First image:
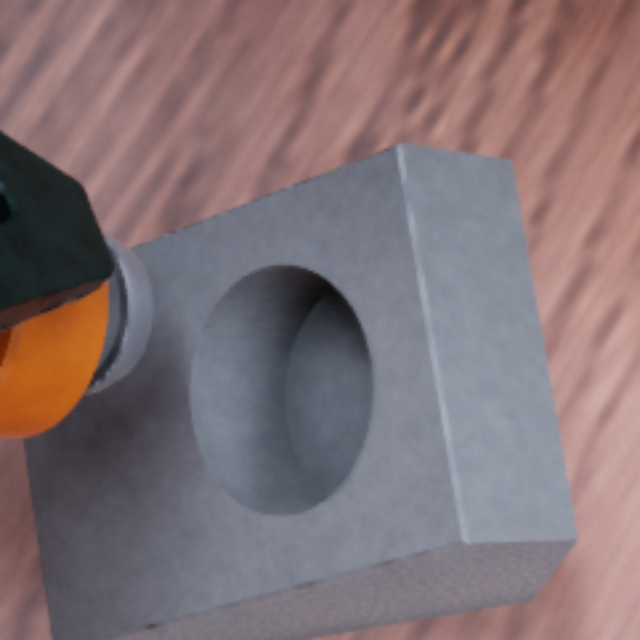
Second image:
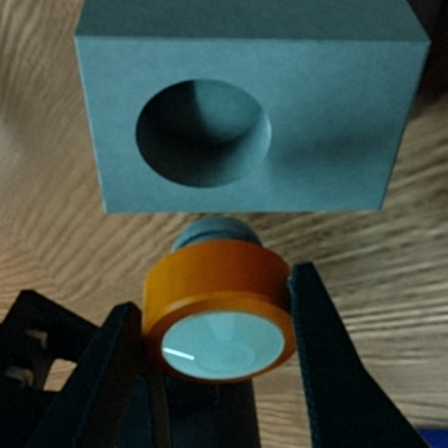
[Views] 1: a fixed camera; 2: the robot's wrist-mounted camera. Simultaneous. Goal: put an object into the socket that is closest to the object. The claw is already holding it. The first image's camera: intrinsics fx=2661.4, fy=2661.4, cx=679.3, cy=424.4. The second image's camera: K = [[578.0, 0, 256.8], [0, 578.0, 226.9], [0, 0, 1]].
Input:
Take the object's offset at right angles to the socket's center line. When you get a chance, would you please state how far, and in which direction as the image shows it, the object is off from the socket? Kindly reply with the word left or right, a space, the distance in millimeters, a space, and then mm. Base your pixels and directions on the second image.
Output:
right 2.4 mm
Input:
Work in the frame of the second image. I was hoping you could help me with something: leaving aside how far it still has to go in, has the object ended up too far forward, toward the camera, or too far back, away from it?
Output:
back
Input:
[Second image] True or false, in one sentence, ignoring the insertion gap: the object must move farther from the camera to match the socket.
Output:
False, it must not move farther from the camera.
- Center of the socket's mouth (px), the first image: (279, 390)
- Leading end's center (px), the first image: (104, 312)
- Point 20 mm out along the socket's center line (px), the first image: (167, 386)
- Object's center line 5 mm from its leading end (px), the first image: (74, 310)
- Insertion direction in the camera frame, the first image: [0.58, 0.01, 0.82]
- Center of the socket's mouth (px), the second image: (203, 138)
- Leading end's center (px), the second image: (217, 243)
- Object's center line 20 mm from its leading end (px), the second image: (222, 315)
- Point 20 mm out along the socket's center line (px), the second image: (205, 192)
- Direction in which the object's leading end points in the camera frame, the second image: [-0.09, -0.72, 0.69]
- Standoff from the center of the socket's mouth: 26.1 mm
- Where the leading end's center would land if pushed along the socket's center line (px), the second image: (214, 169)
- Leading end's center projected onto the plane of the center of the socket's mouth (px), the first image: (252, 321)
